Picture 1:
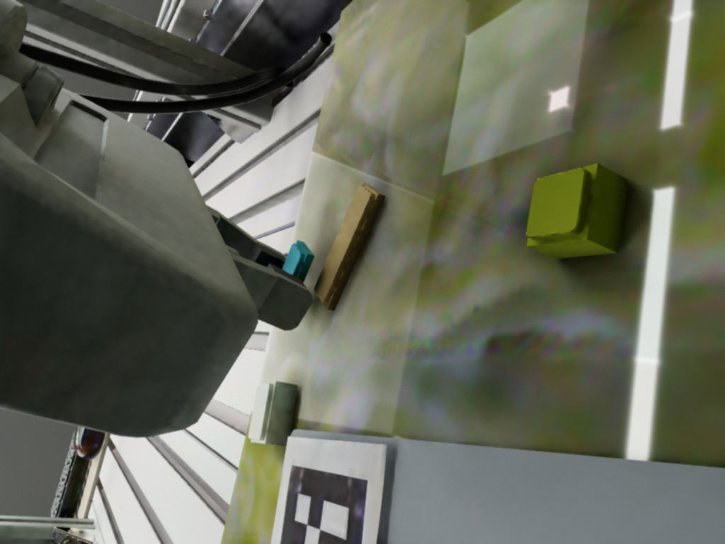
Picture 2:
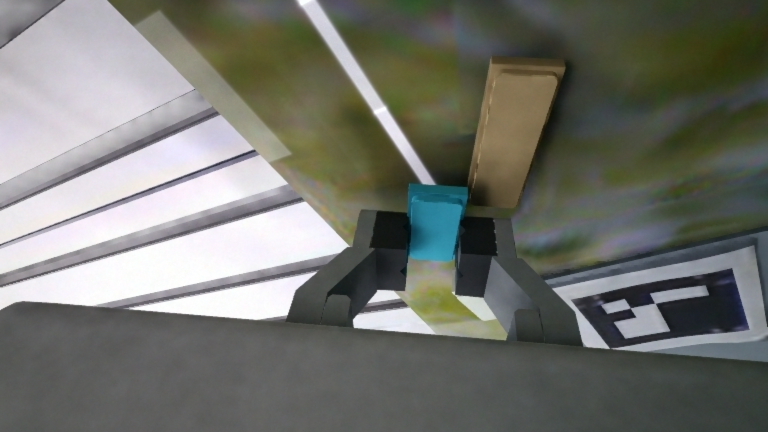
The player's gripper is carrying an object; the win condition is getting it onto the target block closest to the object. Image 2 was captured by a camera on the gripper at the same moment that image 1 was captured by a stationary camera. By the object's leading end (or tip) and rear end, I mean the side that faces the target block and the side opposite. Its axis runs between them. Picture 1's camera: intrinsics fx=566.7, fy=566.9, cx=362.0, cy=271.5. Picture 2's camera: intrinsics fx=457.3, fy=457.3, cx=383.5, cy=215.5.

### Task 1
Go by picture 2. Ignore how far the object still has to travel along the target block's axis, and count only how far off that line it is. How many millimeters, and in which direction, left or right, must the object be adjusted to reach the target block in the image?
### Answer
19.6 mm, right

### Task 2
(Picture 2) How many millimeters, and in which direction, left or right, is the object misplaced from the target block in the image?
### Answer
19.6 mm, left

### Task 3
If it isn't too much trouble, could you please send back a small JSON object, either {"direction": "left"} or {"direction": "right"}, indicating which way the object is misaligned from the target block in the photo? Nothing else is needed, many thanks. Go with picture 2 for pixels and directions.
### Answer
{"direction": "left"}

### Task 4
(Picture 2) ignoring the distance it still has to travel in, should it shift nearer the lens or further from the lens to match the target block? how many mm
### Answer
nearer the lens, 23.4 mm
